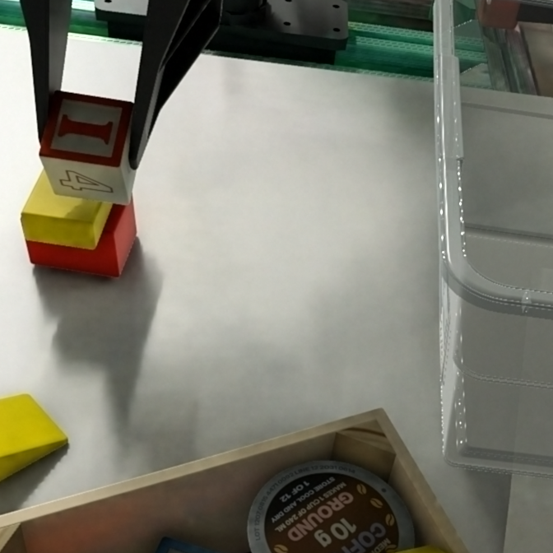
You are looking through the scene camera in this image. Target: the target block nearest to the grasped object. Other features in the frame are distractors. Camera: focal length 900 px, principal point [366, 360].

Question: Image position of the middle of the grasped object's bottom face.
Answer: [99, 169]
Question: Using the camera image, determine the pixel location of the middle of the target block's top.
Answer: [76, 172]
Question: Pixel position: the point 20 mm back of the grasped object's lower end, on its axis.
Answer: [91, 142]
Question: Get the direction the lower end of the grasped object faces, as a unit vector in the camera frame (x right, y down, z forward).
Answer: [-0.13, 0.33, 0.94]
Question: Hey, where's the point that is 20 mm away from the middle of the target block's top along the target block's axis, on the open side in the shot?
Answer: [72, 132]
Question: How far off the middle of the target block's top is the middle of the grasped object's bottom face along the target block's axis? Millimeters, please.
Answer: 10.9 mm
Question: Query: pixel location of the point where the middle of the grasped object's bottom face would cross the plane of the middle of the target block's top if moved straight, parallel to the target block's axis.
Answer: [100, 191]
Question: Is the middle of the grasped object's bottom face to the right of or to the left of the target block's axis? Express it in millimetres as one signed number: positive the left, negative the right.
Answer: -9.0
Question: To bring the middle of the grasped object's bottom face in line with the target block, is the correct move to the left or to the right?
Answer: Left
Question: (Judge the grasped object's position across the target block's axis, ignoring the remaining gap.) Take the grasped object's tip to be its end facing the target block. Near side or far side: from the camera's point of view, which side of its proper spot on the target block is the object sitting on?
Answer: Near side
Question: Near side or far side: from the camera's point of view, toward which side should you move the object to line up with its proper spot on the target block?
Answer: Far side
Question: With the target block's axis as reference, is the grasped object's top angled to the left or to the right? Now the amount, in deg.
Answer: 6° left
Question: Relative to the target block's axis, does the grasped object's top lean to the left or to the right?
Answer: Left
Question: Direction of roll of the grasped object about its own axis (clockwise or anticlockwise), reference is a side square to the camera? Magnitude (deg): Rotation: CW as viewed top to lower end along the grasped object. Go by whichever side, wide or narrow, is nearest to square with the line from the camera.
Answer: 24° clockwise
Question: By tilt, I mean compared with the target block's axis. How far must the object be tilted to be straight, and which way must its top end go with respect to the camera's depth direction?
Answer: 22 degrees, top end away from the camera
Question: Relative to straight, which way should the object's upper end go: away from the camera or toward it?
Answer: Its upper end should go away from the camera.
